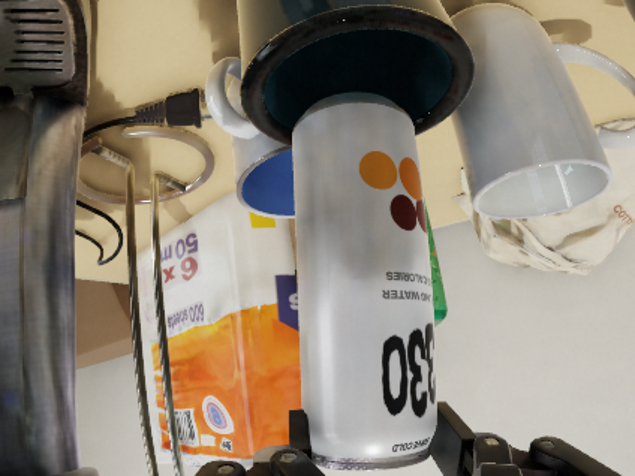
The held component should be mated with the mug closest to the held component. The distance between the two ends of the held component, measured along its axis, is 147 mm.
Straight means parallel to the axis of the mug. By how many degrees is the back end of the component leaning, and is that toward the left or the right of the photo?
5°, toward the left.

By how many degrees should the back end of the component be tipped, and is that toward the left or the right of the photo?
5°, toward the right.

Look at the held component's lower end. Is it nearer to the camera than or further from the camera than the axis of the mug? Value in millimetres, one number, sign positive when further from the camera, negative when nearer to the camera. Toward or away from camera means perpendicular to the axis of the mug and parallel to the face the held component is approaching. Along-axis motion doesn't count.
10

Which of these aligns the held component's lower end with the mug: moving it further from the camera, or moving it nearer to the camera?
nearer

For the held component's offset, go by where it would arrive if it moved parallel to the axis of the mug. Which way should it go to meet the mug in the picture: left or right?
Right

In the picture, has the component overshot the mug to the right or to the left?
It has overshot to the left.
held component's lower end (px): [351, 120]
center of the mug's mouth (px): [360, 95]
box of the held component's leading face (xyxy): [300, 90, 402, 144]
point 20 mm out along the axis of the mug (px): [369, 131]
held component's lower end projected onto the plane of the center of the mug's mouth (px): [349, 110]
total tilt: 5 degrees
